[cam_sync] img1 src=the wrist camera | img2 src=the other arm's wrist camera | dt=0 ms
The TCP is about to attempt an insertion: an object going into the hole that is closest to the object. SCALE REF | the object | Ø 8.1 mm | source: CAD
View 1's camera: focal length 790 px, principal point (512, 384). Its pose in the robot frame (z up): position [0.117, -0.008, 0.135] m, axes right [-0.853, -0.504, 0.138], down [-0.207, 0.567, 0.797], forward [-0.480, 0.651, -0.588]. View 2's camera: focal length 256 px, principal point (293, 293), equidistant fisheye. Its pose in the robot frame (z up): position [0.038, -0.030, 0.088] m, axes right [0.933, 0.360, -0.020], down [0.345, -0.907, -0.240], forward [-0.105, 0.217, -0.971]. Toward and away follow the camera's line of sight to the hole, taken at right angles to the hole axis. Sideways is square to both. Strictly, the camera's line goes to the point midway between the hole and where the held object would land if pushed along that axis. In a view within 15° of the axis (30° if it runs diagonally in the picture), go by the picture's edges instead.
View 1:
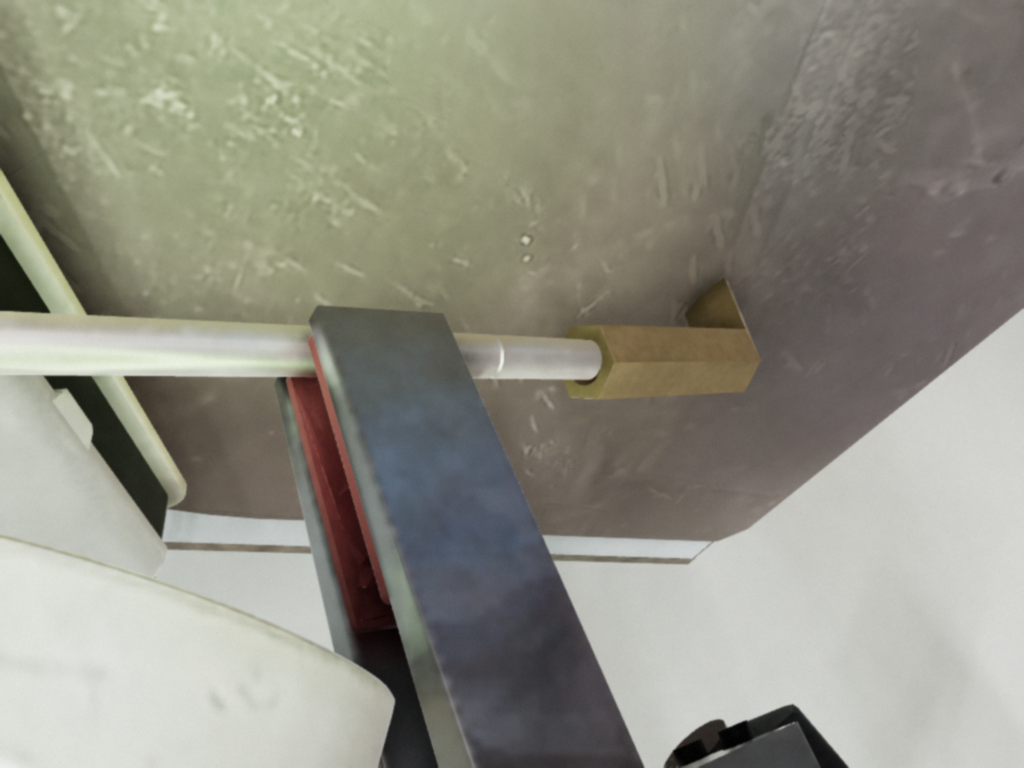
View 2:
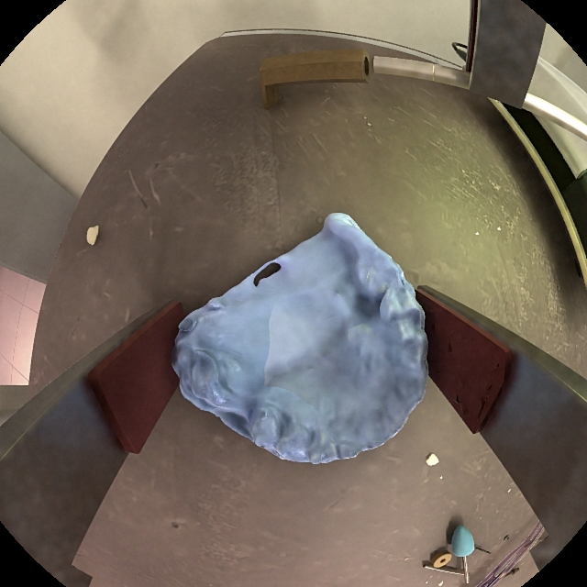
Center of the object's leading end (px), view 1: (590, 359)
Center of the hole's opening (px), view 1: (583, 362)
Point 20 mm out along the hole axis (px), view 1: (509, 362)
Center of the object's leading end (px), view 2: (373, 64)
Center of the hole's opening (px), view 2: (366, 66)
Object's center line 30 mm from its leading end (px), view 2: (444, 74)
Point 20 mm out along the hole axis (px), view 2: (411, 69)
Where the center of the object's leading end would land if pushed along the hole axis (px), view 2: (363, 64)
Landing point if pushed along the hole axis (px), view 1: (605, 359)
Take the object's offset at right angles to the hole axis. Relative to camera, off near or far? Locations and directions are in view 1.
Near
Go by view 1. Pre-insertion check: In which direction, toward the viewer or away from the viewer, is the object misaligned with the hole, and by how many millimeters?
Toward the viewer, 6.3 mm
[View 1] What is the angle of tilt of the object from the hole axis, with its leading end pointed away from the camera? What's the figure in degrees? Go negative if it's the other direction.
-1
